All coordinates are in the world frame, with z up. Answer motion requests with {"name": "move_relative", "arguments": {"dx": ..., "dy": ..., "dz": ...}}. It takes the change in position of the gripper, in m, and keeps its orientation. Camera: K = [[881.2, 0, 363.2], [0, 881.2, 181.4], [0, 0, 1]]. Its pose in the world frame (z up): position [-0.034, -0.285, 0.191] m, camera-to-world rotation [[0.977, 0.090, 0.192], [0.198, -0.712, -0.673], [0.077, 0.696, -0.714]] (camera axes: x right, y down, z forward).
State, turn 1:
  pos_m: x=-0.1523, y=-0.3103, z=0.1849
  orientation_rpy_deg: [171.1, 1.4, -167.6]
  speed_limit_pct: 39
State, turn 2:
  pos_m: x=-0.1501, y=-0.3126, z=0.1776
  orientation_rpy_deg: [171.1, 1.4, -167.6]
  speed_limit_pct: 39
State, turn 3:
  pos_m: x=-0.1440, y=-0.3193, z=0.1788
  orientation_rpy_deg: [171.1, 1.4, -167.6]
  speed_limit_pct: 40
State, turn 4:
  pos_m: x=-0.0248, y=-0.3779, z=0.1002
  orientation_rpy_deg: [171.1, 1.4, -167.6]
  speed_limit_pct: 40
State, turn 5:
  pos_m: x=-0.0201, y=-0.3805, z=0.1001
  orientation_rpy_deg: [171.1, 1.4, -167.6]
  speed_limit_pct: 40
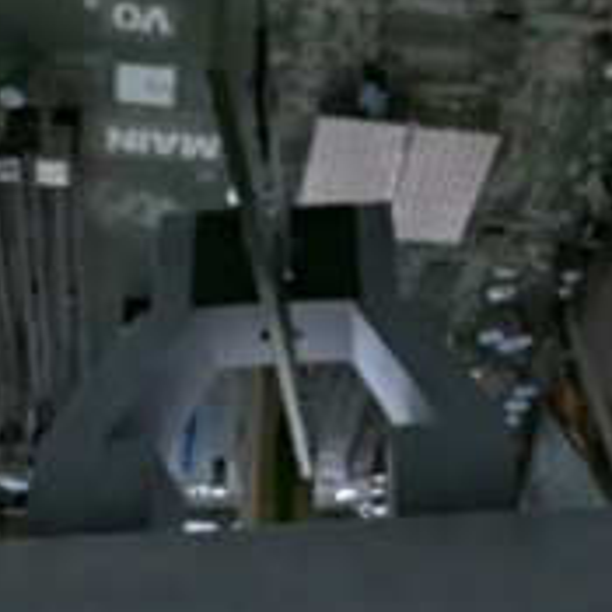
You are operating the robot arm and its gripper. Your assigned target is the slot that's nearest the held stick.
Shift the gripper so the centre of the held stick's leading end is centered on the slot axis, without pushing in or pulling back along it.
{"name": "move_relative", "arguments": {"dx": -0.0003, "dy": 0.0000, "dz": -0.0028}}
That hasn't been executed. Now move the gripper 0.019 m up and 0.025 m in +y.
{"name": "move_relative", "arguments": {"dx": 0.0000, "dy": 0.0250, "dz": 0.0190}}
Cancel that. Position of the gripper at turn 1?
x=-0.1523, y=-0.3103, z=0.1849
